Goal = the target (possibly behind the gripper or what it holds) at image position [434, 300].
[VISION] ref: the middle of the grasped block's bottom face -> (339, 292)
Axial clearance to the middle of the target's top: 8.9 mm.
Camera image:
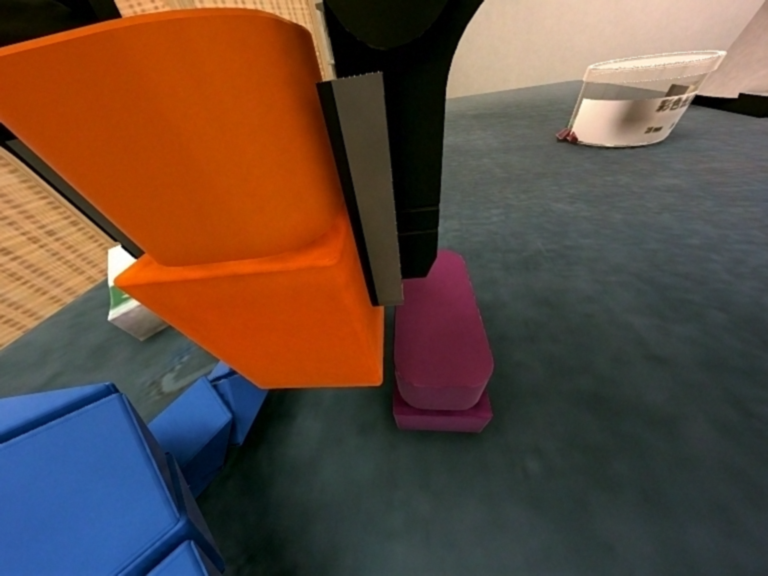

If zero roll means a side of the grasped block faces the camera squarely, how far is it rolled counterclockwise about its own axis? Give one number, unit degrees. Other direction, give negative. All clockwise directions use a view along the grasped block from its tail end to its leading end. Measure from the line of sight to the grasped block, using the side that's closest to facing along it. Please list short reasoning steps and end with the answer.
Across its leading end, its midline runs from (295, 295) to (384, 288)
Square to the camera, that would run from (294, 309) to (381, 275)
So it's rolled about 24° clockwise
=> -24

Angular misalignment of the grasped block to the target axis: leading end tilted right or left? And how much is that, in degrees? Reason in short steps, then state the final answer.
Leading end at (339, 292)
50 mm back along its center line: (262, 103)
If it were straight, that would be at (266, 103)
The difference has a component of 3.9 px left
At about 5.48 px/mm, that's 3.9 / 5.48 = 0.7 mm
Its tail end leans asin(0.7 / 50) = 1° that way, so its leading end points right
=> right, 1°

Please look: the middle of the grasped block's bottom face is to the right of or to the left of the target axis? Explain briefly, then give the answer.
Leading end at (339, 292), target at (434, 300)
Gap along the axis ≈ 8.9 mm
Pushed straight on, it lands at (345, 308)
Its miss has a component of 88.9 px left
Scale that way ≈ 2.76 px/mm
Offset = 88.9 / 2.76 = 32.2 mm
=> left

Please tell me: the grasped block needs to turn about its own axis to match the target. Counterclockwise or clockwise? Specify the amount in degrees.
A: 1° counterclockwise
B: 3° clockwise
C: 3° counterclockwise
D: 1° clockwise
B

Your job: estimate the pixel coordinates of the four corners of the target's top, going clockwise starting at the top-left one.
(396, 252), (461, 248), (504, 389), (389, 387)

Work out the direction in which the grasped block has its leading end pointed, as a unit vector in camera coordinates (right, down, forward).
[0.14, 0.70, 0.70]
